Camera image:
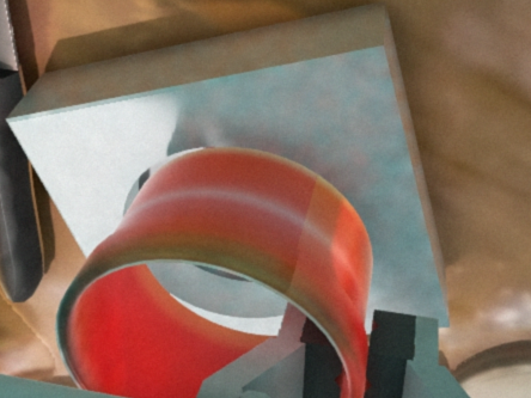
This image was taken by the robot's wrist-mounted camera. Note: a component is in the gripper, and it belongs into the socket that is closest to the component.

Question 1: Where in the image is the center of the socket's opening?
(234, 239)
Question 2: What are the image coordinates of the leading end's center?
(248, 250)
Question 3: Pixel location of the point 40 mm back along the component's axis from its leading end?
(204, 371)
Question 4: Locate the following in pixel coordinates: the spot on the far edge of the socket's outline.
(216, 313)
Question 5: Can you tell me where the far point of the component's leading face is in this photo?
(227, 330)
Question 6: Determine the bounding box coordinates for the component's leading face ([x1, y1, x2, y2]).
[131, 147, 372, 338]
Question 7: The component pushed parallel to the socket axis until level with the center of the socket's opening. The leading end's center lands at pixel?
(261, 199)
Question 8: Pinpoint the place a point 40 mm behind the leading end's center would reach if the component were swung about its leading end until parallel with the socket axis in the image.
(218, 377)
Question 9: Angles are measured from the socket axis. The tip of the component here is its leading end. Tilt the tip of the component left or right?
Left
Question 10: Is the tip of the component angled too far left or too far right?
Too far right
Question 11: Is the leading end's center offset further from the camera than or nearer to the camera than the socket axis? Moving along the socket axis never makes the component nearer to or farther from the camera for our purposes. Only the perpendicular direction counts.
nearer
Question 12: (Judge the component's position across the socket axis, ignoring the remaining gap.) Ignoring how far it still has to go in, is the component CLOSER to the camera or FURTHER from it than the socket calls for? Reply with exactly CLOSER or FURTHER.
CLOSER
